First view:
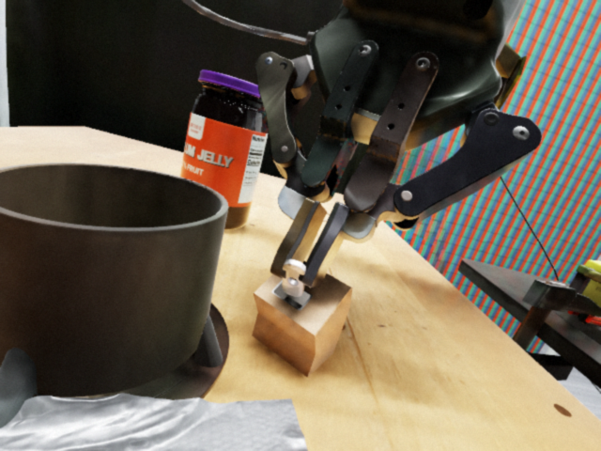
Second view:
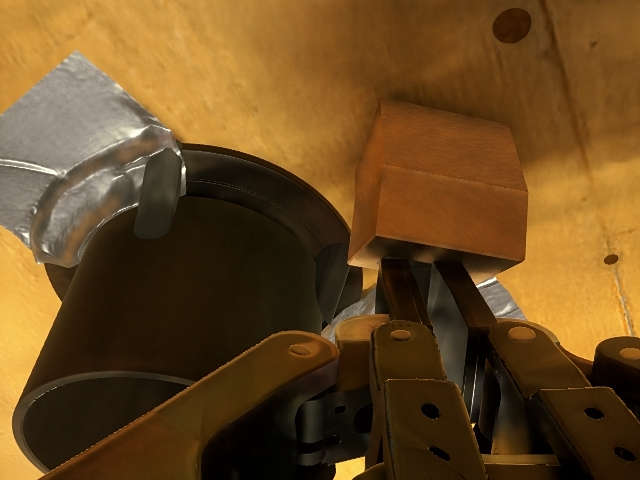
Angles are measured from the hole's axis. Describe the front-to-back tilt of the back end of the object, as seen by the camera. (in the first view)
Leaning toward the camera

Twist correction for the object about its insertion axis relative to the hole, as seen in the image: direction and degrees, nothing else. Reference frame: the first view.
clockwise 19°

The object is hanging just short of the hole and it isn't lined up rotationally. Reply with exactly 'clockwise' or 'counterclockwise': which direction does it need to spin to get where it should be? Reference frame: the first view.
clockwise

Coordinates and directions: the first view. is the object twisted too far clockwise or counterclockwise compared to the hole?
counterclockwise

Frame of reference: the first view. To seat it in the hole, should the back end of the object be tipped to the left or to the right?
left
